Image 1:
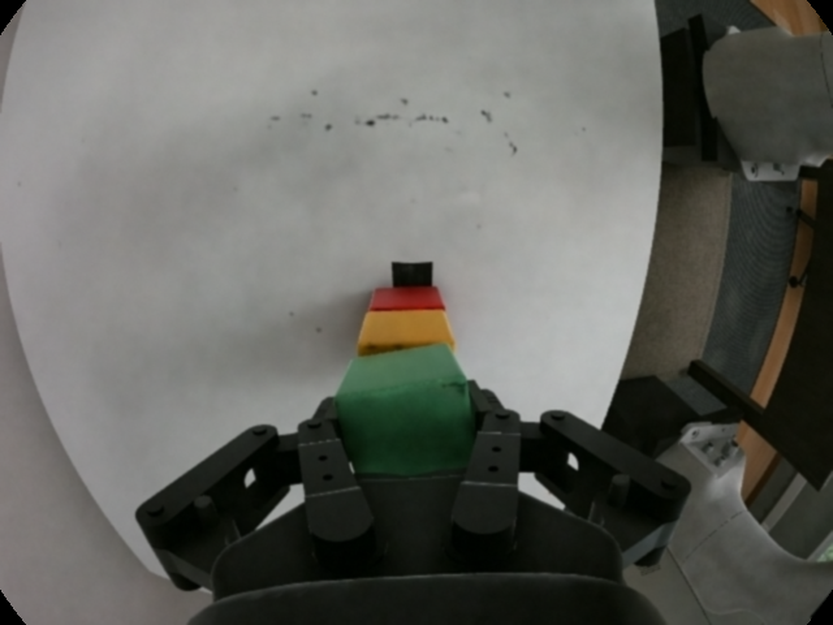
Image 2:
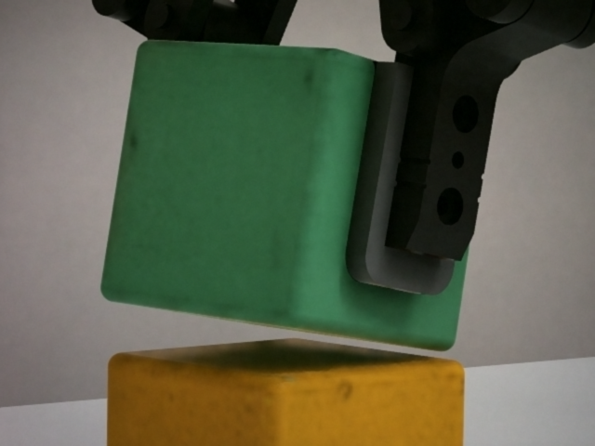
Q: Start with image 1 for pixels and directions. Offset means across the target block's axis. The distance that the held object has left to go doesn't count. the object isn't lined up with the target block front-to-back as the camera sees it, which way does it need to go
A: forward, toward the camera

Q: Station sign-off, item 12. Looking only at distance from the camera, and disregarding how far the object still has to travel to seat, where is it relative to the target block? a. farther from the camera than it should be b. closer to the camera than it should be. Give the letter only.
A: a

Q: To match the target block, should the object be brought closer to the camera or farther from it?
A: Closer

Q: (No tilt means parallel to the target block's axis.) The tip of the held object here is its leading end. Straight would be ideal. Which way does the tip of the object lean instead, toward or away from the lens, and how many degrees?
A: Away from the lens, 10°

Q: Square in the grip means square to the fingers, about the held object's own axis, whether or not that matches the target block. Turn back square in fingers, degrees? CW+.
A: +7°

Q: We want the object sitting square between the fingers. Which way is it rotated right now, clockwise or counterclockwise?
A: Right now it's rotated counterclockwise, by 7°.

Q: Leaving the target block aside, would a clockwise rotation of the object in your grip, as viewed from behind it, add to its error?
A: No

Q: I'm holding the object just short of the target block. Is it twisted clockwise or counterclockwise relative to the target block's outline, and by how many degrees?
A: Counterclockwise, 8 degrees.

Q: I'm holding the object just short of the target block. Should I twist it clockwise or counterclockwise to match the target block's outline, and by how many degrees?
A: Clockwise, 8 degrees.
